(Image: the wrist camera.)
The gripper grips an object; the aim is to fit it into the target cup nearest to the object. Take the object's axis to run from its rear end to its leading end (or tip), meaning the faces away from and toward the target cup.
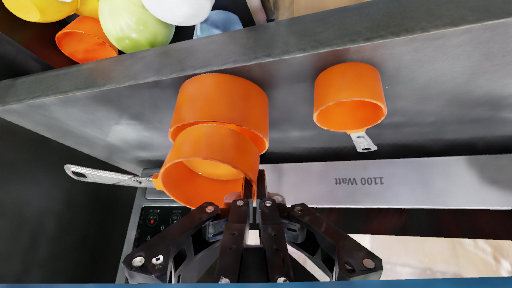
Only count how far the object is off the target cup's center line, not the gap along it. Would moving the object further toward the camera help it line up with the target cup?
No
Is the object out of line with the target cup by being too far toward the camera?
Yes
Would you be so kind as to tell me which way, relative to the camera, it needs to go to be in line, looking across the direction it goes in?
Away from the camera
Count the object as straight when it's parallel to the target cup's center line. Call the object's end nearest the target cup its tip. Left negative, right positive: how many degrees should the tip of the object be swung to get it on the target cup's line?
-5.8°
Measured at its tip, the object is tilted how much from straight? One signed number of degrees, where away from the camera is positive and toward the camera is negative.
+18.9°
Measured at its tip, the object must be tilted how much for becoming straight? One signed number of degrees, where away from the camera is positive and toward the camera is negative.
-18.9°
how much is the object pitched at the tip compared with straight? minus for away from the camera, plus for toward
-18.9°
